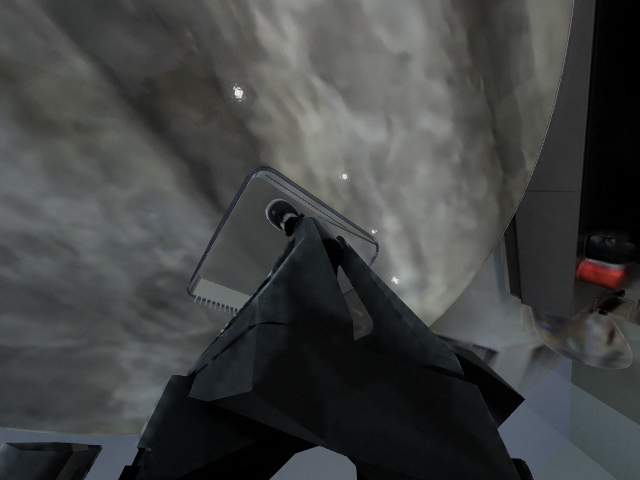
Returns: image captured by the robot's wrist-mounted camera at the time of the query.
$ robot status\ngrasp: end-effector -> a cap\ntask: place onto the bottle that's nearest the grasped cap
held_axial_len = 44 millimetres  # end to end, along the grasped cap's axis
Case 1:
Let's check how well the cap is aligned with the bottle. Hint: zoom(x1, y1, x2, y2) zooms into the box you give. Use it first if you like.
zoom(270, 170, 370, 270)
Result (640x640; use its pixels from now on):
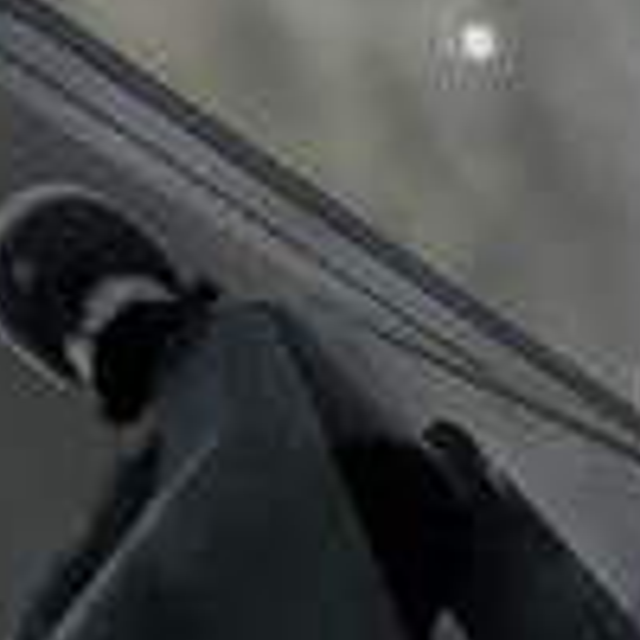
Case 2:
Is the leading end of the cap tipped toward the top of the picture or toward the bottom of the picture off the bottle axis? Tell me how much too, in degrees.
Unclear from this view: somewhere between 27 degrees up and 5 degrees down. A closer look or another angle would help.
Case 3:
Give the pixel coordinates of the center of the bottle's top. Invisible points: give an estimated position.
(153, 361)
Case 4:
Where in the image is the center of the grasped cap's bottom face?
(247, 393)
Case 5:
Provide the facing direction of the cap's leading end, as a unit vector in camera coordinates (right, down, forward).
[-0.26, -0.32, 0.91]
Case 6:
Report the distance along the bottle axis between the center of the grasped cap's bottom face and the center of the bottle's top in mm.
Can't tell exactly at this size: roughly 8 to 24 mm. A closer look would help.
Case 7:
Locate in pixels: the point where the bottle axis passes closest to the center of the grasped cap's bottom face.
(188, 396)
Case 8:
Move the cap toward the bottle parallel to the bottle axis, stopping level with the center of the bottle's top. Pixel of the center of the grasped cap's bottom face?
(205, 358)
